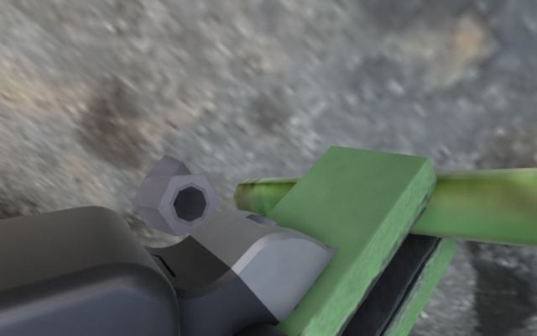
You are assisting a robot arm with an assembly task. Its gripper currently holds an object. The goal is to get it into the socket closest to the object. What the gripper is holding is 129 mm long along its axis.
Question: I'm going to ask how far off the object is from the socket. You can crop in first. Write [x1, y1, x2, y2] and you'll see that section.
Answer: [130, 120, 290, 280]
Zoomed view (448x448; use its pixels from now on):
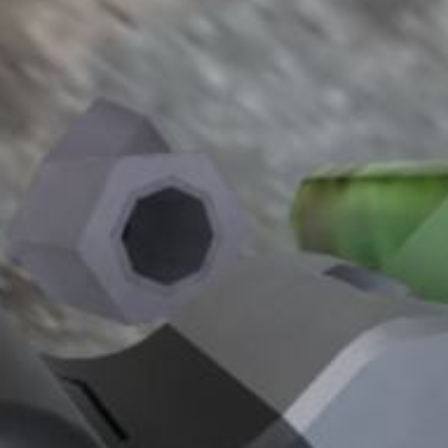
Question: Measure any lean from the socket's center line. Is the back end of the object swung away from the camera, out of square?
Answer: Yes
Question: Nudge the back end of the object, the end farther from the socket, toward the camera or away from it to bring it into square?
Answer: Toward the camera
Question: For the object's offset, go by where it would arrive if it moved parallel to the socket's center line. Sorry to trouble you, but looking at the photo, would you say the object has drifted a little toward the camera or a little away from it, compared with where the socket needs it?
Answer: away
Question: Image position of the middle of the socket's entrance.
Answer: (169, 235)
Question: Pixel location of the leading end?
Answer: (323, 217)
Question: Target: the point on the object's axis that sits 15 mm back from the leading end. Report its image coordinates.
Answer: (410, 220)
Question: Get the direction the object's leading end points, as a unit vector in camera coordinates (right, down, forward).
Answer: [-0.69, 0.05, 0.72]
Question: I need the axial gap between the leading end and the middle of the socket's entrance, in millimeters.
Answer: 35.0 mm
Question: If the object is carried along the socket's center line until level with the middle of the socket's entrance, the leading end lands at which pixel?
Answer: (193, 210)
